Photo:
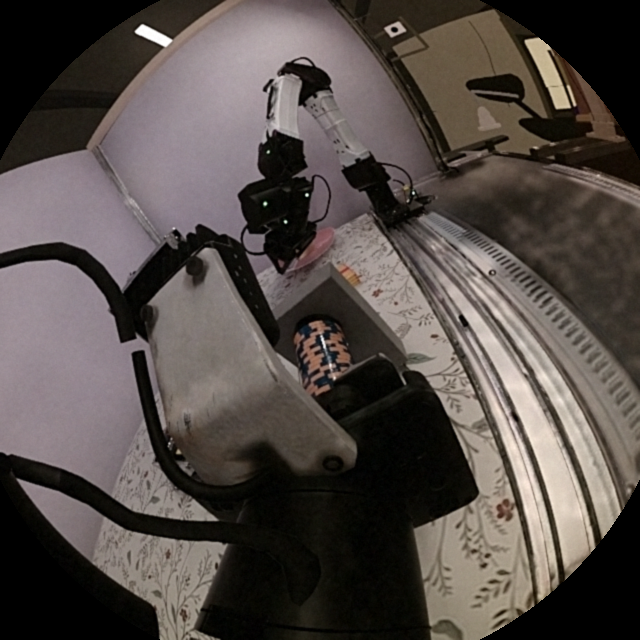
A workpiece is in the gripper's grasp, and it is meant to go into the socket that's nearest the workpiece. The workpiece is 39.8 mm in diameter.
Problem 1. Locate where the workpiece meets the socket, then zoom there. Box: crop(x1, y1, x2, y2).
crop(250, 290, 380, 420)
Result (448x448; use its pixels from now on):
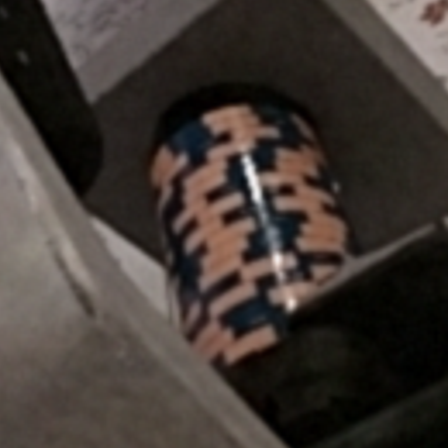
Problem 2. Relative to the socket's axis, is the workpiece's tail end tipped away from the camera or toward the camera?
away
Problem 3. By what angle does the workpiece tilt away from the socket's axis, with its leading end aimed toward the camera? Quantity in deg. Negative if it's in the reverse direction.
6
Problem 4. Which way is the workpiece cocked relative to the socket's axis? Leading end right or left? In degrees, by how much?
left, 14°
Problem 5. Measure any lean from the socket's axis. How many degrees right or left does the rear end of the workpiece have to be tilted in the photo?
14° left.
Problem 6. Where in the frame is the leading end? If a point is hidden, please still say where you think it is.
(235, 170)
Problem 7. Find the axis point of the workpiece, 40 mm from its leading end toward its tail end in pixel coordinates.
(279, 310)
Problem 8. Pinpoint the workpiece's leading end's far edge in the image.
(232, 227)
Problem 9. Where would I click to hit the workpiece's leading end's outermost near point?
(239, 105)
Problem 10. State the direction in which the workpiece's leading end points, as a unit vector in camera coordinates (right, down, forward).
[-0.22, -0.64, 0.73]
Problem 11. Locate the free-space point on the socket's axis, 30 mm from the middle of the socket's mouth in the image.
(234, 244)
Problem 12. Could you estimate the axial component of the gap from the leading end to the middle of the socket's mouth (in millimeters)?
6.0 mm
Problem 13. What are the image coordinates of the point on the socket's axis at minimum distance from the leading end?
(236, 171)
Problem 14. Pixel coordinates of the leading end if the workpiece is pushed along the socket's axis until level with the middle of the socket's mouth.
(236, 154)
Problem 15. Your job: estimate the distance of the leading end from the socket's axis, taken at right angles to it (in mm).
0.2 mm
